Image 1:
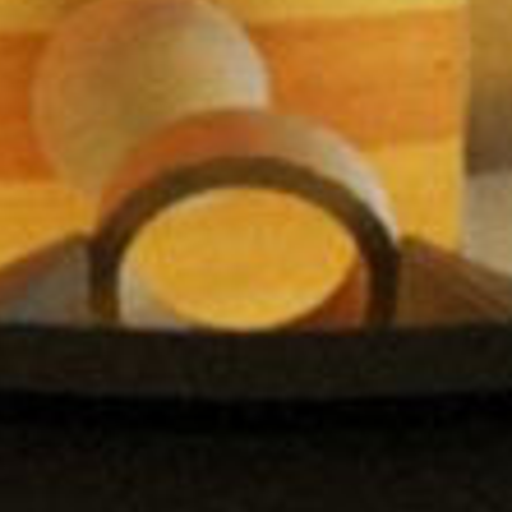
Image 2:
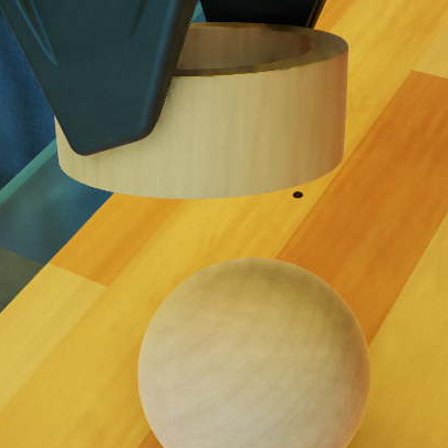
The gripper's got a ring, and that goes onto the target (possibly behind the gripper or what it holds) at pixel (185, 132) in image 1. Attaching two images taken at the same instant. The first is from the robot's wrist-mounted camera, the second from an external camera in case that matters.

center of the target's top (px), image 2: [253, 294]
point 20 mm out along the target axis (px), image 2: [253, 201]
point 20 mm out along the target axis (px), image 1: [227, 167]
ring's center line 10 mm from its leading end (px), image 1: [243, 273]
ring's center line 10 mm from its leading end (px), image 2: [198, 84]
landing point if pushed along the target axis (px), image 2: [205, 277]

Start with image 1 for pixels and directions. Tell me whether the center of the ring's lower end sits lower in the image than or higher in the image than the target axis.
lower

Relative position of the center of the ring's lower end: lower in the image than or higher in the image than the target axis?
lower
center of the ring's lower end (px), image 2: [199, 152]
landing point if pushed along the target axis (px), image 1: [187, 184]

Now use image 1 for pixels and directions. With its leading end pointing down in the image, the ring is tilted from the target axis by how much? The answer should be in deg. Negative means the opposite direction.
-10

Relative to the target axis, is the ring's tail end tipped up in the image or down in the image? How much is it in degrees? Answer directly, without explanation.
10° down
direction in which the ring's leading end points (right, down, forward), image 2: [0.04, 0.91, 0.40]

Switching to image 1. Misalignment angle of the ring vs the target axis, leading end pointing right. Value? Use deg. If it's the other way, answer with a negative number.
19

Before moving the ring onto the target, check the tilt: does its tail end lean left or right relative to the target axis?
left
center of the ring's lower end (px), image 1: [242, 236]
